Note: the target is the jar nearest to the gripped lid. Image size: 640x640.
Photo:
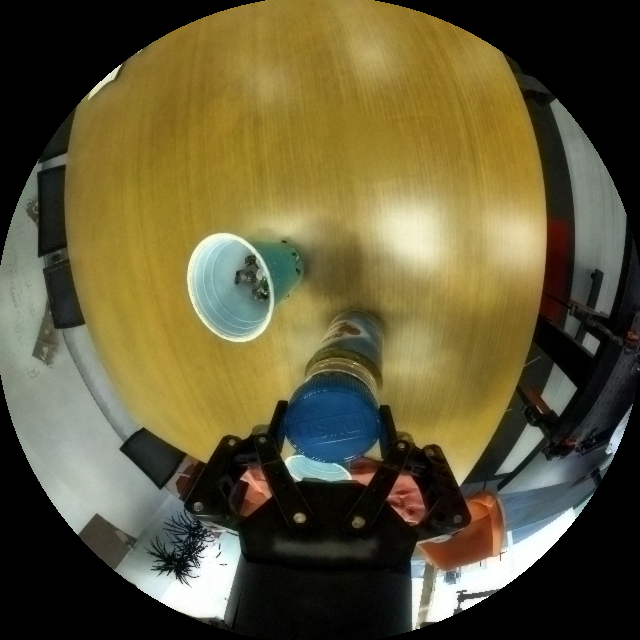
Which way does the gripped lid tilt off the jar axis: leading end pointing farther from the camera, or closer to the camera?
Farther
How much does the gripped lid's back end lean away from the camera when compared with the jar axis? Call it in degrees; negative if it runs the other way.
-16
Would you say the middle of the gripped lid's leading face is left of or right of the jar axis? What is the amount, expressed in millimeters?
1 mm right
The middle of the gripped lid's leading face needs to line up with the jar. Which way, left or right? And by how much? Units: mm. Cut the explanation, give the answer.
1 mm left
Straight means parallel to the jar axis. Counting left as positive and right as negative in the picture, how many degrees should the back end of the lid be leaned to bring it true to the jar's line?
8°
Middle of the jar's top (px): (337, 399)
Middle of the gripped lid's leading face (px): (332, 415)
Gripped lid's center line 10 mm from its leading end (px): (332, 423)
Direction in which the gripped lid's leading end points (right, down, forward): [0.08, -0.16, 0.98]
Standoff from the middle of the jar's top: 19 mm
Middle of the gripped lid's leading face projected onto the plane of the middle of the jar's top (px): (338, 399)
